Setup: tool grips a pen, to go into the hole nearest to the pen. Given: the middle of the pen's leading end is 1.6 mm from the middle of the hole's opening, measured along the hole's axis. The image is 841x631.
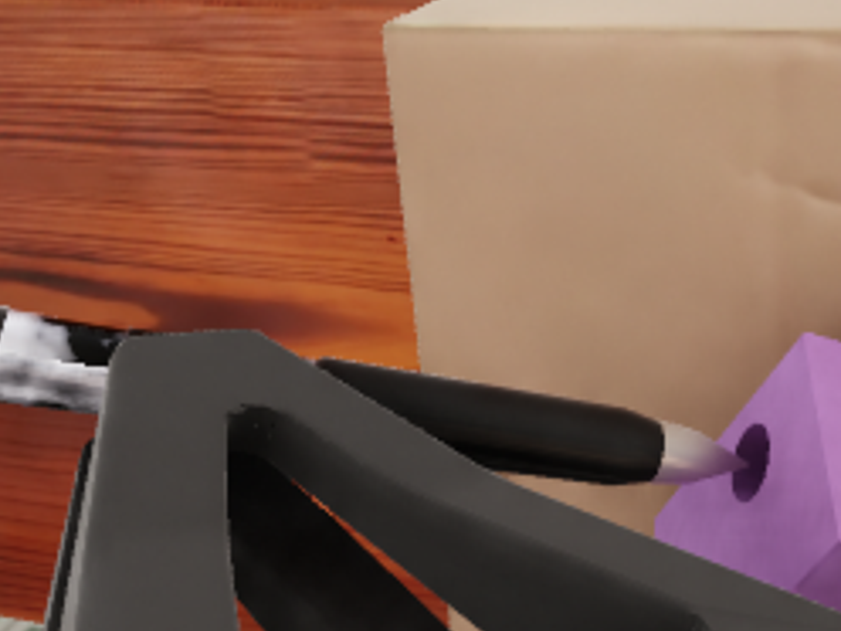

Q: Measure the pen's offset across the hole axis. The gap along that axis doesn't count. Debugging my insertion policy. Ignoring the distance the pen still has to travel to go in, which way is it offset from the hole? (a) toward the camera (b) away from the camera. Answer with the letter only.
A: a
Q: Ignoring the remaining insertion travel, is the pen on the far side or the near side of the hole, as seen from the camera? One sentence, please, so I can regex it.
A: It is on the near side.
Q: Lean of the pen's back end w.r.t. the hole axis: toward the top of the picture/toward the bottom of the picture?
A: Down
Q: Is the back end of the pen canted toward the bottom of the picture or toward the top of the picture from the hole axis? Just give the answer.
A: Down
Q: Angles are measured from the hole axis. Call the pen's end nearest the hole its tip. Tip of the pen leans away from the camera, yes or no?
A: Yes
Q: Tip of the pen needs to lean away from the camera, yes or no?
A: No
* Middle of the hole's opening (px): (750, 462)
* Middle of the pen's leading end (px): (751, 465)
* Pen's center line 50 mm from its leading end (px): (375, 410)
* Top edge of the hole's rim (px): (758, 422)
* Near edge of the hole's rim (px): (767, 466)
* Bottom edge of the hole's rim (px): (741, 503)
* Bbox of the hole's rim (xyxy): [731, 423, 769, 502]
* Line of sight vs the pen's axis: 60°
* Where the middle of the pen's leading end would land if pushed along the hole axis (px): (761, 468)
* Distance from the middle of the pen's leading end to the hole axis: 4 mm
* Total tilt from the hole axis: 6°
